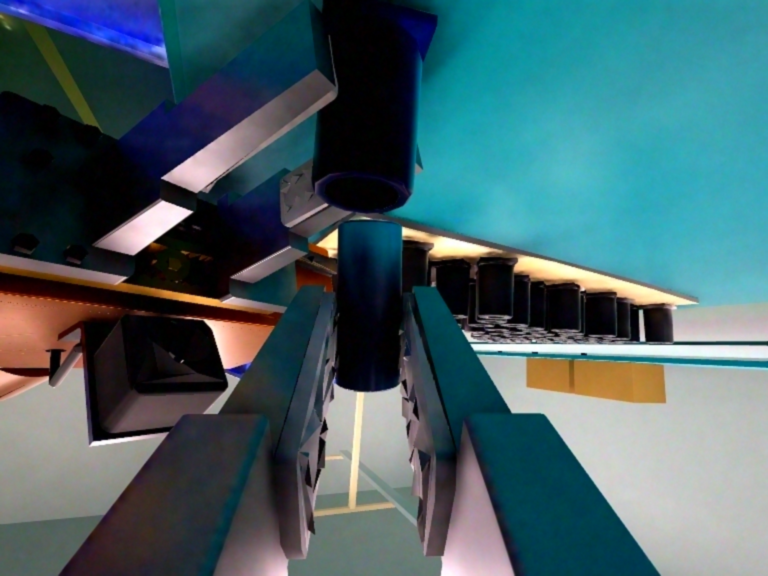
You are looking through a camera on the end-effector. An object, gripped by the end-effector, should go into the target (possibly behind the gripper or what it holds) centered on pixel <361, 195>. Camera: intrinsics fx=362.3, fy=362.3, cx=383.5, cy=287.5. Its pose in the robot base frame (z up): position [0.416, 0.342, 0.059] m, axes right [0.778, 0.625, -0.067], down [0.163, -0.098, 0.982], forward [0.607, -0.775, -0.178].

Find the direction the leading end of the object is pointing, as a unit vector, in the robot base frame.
[-0.15, 0.10, -0.98]

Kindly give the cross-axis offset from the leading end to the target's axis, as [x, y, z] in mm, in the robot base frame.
[-3.6, 1.5, 0.0]

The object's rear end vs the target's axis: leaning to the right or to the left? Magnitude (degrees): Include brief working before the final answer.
Leading end at (370, 224)
30 mm back along its center line: (368, 378)
If it were straight, that would be at (358, 383)
The difference has a component of 10.4 px to the right
At about 5.34 px/mm, that's 10.4 / 5.34 = 1.9 mm
Its rear end leans asin(1.9 / 30) = 4° that way, so its leading end points to the left
=> Right, 4°

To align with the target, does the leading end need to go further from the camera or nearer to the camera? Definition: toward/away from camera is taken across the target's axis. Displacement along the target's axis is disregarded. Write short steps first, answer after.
Leading end at (370, 224), target at (361, 195)
Gap along the axis ≈ 4.5 mm
Pushed straight in, it lands at (371, 203)
Its miss has a component of 7.0 px further from the camera
Scale that way ≈ 2.15 px/mm
Offset = 7.0 / 2.15 = 3.3 mm
=> Nearer

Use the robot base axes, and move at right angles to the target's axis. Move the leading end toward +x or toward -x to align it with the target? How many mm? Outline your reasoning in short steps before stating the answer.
Move to the right ≈ -2.1 mm, along [0.83, 0.56, 0.00]
Move further from the camera ≈ -3.3 mm, along [0.56, -0.83, 0.00]
x: -2.1 × 0.83 + -3.3 × 0.56 = -3.6 mm
=> -x, 3.6 mm

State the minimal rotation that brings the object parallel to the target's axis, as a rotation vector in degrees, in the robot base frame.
[-6, -9, 0]

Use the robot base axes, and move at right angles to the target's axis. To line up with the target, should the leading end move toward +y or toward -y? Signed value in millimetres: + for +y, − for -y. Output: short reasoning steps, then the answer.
Move to the right ≈ -2.1 mm, along [0.83, 0.56, 0.00]
Move further from the camera ≈ -3.3 mm, along [0.56, -0.83, 0.00]
y: -2.1 × 0.56 + -3.3 × -0.83 = 1.6 mm
=> 1.6

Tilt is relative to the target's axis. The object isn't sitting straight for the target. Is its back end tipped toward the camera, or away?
Away

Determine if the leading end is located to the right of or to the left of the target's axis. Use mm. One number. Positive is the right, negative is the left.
2.1
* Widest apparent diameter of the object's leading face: 65 px
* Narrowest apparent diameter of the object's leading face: 12 px
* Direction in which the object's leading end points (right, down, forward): [0.01, -1.00, 0.00]
